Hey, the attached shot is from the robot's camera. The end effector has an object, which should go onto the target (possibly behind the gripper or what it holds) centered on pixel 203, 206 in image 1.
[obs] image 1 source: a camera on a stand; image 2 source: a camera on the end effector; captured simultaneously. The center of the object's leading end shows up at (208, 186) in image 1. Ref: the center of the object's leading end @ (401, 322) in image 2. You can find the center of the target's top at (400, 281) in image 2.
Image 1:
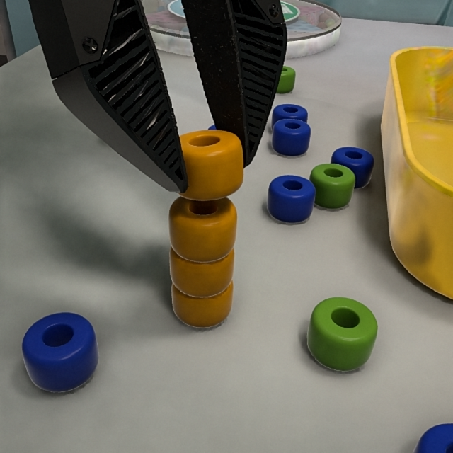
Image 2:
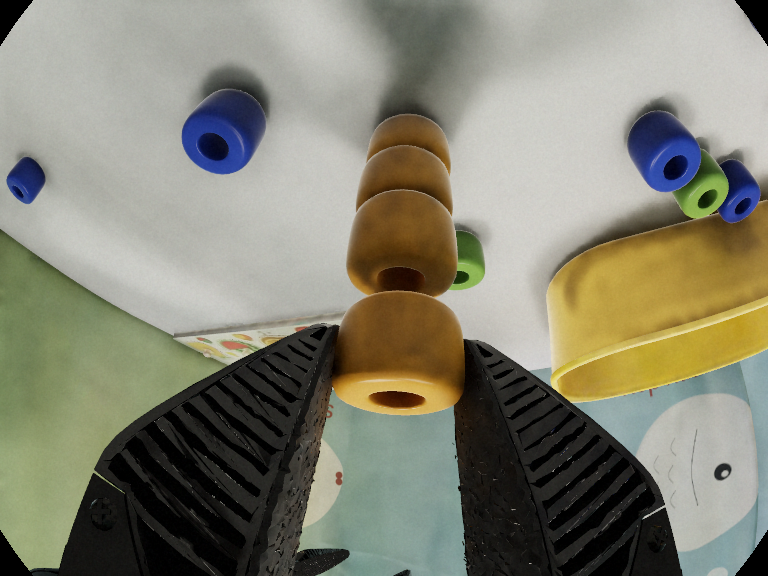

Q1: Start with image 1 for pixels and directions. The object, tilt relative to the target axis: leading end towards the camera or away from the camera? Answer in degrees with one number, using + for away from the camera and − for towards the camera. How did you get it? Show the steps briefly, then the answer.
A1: If it were straight, the object would be seen about 59° from end-on
It's seen about 65° from end-on
Its back end leans 65 - 59 = 6° away from the camera, so its leading end points towards the camera
Answer: -6

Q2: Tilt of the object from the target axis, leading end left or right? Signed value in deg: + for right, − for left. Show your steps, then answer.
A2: Leading end at (208, 186)
10 mm back along its center line: (206, 163)
If it were straight, that would be at (208, 164)
The difference has a component of 2.6 px left
At about 2.64 px/mm, that's 2.6 / 2.64 = 1.0 mm
Its back end leans asin(1.0 / 10) = 6° that way, so its leading end points right
Answer: 6

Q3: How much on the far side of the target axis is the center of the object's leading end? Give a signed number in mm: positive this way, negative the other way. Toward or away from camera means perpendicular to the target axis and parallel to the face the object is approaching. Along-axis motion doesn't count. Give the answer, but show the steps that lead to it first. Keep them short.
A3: Image 1: leading end at (208, 186), target at (203, 206)
Image 2: leading end at (401, 322), target at (400, 281)
Let g be the gap along the axis, d the offset away from image 1's camera, and s the offset to the right in image 1
s ≈ 2.0 mm
In image 1 it looks 7.6 mm out along the axis: 0.84 g + 0.55 d = 7.6
In image 2 it looks 9.5 mm out along the axis: 0.85 g - 0.37 d + 0.37 s = 9.5
Solving: g = 9.8 mm, d = -1.2 mm
Answer: -1.2

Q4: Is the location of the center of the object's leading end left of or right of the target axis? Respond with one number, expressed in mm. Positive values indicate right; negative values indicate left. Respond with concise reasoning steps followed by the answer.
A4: Leading end at (208, 186), target at (203, 206)
Gap along the axis ≈ 9.8 mm
Pushed straight on, it lands at (208, 207)
Its miss has a component of 5.0 px right
Scale that way ≈ 2.5 px/mm
Offset = 5.0 / 2.5 = 2.0 mm
Answer: 2.0

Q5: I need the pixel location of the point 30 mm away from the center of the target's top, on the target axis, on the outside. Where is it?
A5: (203, 137)

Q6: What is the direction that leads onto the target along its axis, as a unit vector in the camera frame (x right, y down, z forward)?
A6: [-0.04, 0.82, 0.58]

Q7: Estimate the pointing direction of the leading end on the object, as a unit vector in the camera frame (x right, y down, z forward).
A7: [0.07, 0.87, 0.50]

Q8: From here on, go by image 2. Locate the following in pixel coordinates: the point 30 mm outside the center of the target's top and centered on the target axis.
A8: (393, 407)

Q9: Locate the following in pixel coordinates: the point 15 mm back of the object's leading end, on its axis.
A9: (398, 382)

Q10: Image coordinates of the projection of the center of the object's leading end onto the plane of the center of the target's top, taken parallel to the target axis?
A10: (403, 286)

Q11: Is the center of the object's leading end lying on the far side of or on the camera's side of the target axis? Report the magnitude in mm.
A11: Far side, 2.2 mm

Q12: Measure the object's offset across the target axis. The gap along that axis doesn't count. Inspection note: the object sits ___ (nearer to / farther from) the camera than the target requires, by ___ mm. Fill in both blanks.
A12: Farther from, 2.2 mm
